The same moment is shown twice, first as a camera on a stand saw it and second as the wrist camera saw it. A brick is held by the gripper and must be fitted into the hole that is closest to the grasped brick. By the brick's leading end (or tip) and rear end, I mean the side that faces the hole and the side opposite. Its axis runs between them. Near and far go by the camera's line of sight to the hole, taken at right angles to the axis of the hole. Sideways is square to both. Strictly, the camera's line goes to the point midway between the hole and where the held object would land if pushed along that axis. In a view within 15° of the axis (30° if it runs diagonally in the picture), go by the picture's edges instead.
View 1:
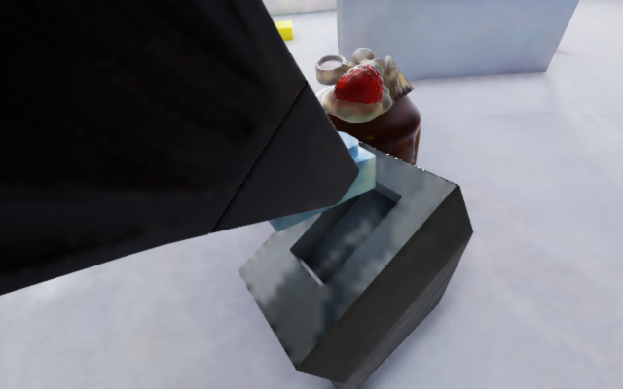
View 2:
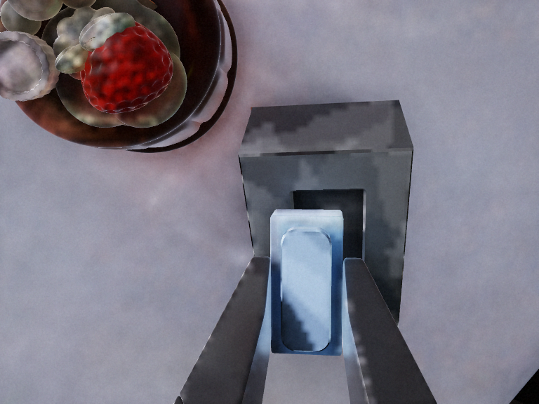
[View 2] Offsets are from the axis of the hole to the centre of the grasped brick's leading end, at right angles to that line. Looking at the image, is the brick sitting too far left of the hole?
Yes

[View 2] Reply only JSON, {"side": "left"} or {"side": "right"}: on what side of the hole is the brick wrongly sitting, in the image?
{"side": "left"}

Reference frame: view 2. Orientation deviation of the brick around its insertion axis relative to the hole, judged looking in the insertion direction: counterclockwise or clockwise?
clockwise

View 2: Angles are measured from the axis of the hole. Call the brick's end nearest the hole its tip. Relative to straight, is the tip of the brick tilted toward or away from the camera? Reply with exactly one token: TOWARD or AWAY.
AWAY
